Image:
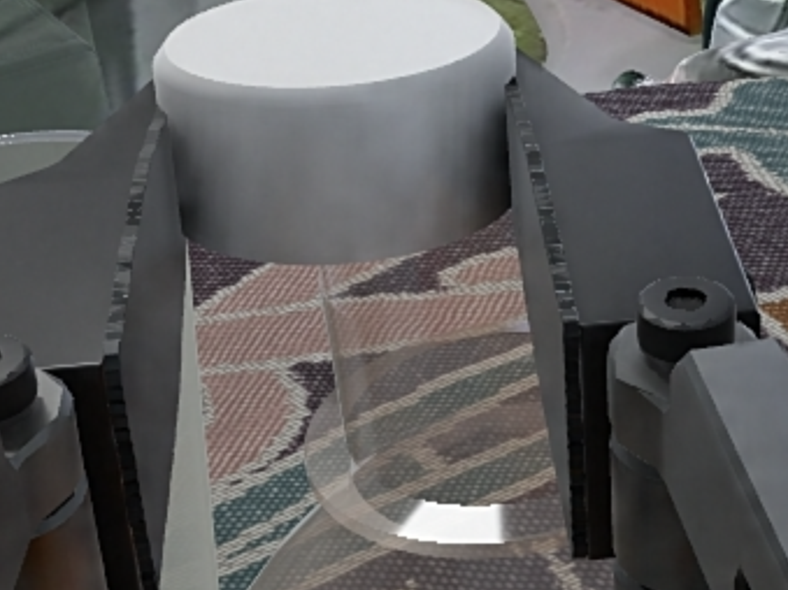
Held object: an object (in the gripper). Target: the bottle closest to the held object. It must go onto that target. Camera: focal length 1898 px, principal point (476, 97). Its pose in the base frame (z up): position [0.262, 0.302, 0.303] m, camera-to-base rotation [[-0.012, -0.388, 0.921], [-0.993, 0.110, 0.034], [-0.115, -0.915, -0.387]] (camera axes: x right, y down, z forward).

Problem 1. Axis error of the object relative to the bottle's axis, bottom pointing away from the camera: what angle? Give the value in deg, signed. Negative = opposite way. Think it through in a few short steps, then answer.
If it were straight, the object would be seen about 65° from end-on
It's seen about 68° from end-on
Its upper end leans 68 - 65 = 3° farther from the camera, so its bottom points closer to the camera
Answer: -3
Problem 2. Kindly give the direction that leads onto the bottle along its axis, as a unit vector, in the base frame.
[0.00, 0.00, -1.00]
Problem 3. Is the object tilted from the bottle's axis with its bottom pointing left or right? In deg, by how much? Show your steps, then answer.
Bottom at (346, 191)
10 mm back along its center line: (337, 89)
If it were straight, that would be at (330, 91)
The difference has a component of 7.4 px right
At about 11.11 px/mm, that's 7.4 / 11.11 = 0.7 mm
Its upper end leans asin(0.7 / 10) = 4° that way, so its bottom points left
Answer: Left, 4°
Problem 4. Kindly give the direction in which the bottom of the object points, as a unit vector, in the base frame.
[-0.05, 0.06, -1.00]
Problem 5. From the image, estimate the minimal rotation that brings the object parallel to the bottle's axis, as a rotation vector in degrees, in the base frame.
[-4, -3, 0]
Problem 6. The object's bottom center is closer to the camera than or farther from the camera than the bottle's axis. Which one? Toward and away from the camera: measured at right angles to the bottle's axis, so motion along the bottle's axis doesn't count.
Farther
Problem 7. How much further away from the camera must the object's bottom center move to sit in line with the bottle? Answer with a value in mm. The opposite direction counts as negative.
-9.4
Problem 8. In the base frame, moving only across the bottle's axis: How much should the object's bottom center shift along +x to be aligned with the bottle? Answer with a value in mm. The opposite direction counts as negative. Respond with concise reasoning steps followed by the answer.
Move right ≈ 11.4 mm, along [0.08, -1.00, 0.00]
Move farther from the camera ≈ -9.4 mm, along [1.00, 0.08, 0.00]
x: 11.4 × 0.08 + -9.4 × 1.0 = -8.5 mm
Answer: -8.5
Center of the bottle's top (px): (502, 412)
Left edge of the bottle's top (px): (303, 442)
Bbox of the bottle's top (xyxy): [303, 312, 703, 534]
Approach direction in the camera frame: [0.11, 0.91, 0.39]
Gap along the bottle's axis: 20.2 mm
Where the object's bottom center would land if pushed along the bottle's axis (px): (375, 378)
